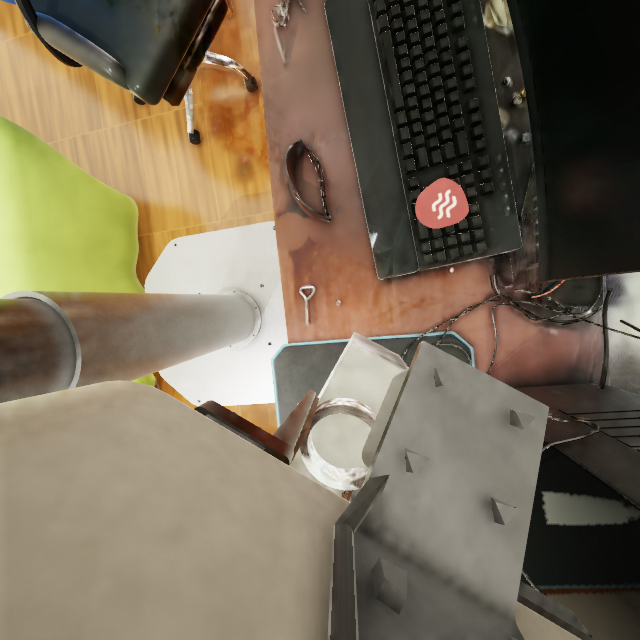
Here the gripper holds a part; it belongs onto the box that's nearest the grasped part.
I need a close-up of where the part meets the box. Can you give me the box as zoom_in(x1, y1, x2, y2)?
zoom_in(210, 320, 500, 610)
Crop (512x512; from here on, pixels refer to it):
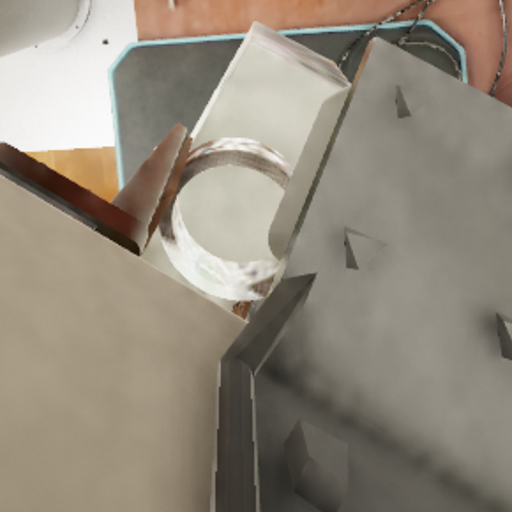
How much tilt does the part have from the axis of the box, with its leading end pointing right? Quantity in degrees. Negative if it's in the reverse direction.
-1
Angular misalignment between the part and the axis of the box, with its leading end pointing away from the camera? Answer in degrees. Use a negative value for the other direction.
-1
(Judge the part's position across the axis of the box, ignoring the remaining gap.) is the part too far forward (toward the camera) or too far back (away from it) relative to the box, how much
too far forward, 6.3 mm
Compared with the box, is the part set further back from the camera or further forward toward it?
Further forward
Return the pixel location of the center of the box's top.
(241, 182)
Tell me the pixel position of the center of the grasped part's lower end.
(236, 206)
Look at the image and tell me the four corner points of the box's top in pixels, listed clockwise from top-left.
(247, 37), (366, 102), (235, 319), (128, 254)
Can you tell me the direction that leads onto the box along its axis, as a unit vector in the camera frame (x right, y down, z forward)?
[0.16, -0.08, 0.98]
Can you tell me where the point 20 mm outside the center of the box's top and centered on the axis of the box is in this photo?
(237, 208)
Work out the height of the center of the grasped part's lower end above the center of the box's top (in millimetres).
31.3 mm
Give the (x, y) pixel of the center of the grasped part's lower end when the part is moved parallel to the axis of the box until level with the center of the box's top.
(243, 166)
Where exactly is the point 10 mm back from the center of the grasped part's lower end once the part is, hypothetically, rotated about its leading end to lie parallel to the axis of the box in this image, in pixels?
(234, 223)
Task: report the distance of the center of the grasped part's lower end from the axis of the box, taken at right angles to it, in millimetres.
6.3 mm
